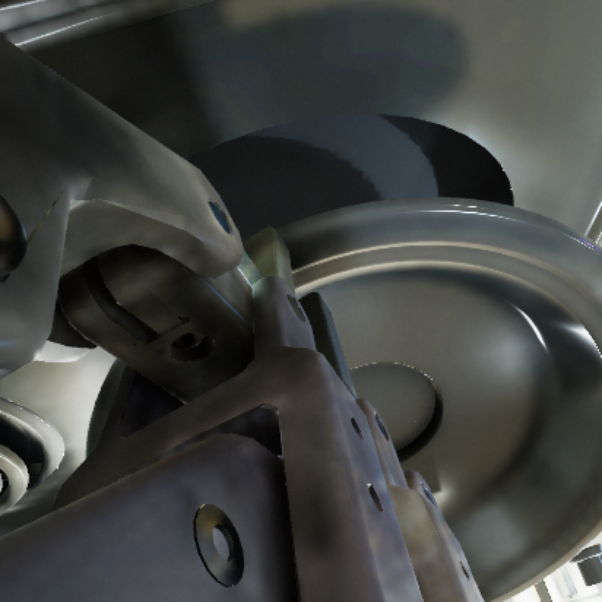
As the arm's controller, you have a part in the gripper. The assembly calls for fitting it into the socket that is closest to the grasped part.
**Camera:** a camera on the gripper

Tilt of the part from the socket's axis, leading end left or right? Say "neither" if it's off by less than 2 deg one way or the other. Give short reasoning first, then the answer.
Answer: Leading end at (372, 410)
10 mm back along its center line: (378, 430)
If it were straight, that would be at (380, 436)
The difference has a component of 0.3 px left
At about 2.83 px/mm, that's 0.3 / 2.83 = 0.1 mm
Its tail end leans asin(0.1 / 10) = 1° that way, so its leading end points right
Final answer: neither
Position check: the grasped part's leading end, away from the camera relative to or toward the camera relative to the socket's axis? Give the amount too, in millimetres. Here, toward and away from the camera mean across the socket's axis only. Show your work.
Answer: Leading end at (372, 410), socket at (311, 288)
Gap along the axis ≈ 51.8 mm
Pushed straight in, it lands at (335, 295)
Its miss has a component of 14.5 px away from the camera
Scale that way ≈ 1.32 px/mm
Offset = 14.5 / 1.32 = 11.0 mm
Final answer: Away, 11.0 mm
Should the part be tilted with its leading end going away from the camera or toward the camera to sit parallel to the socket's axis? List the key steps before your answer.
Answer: If it were straight, the part would be seen about 71° from end-on
It's seen about 44° from end-on
Its tail end leans 71 - 44 = 27° toward the camera, so its leading end points away from the camera
Final answer: Toward
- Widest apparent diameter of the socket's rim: 446 px
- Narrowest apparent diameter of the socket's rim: 255 px
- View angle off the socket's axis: 57 deg
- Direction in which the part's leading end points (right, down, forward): [-0.16, -0.52, 0.84]
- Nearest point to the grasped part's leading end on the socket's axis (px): (346, 408)
